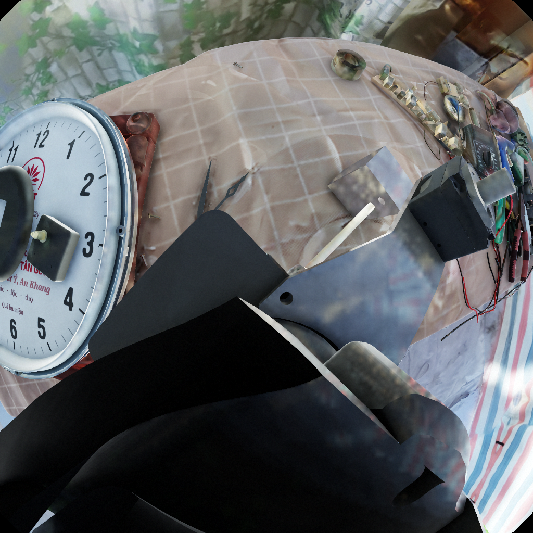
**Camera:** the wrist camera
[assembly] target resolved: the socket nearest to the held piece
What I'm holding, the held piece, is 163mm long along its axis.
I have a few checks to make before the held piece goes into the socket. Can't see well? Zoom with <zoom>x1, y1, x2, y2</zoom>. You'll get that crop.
<zoom>310, 180, 410, 280</zoom>
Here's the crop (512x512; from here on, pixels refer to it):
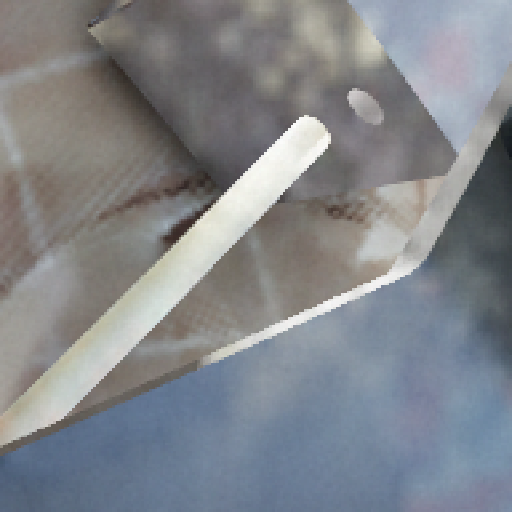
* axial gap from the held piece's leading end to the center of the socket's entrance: 10.8 mm
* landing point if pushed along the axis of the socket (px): (349, 91)
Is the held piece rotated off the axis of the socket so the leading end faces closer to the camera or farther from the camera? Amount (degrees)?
7 degrees farther
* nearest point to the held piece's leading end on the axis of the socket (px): (329, 147)
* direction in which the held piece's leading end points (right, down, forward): [0.70, -0.68, 0.21]
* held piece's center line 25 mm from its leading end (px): (229, 226)
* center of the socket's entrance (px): (365, 106)
